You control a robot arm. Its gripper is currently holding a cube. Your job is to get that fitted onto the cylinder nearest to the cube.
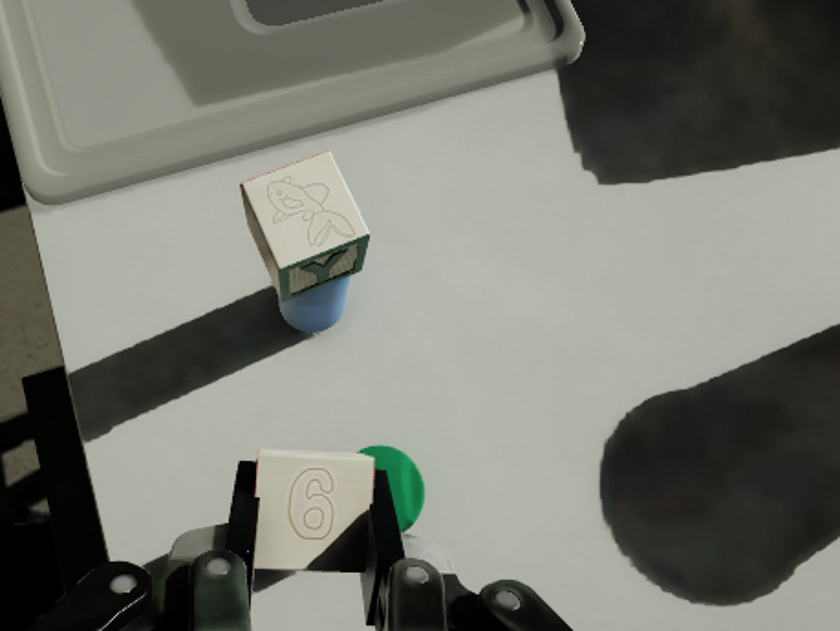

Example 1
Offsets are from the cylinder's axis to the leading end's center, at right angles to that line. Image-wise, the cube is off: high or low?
Low

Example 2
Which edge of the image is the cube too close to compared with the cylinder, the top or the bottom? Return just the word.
bottom

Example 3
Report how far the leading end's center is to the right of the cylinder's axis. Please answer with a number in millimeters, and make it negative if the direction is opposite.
-24

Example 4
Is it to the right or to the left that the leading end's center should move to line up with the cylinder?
Right

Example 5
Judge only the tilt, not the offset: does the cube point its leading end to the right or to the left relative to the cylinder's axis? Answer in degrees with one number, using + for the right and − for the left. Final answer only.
-3

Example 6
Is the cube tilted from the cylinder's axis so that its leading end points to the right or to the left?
Left

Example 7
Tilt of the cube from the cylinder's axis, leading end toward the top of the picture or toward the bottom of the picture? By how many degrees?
Up, 8 degrees
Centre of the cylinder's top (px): [380, 491]
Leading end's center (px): [306, 499]
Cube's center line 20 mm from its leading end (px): [310, 508]
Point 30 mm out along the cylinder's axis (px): [393, 487]
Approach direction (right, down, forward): [-0.04, 0.23, 0.97]
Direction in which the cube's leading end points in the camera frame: [-0.10, 0.09, 0.99]
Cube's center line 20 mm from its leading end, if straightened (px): [306, 498]
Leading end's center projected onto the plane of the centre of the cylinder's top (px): [306, 500]
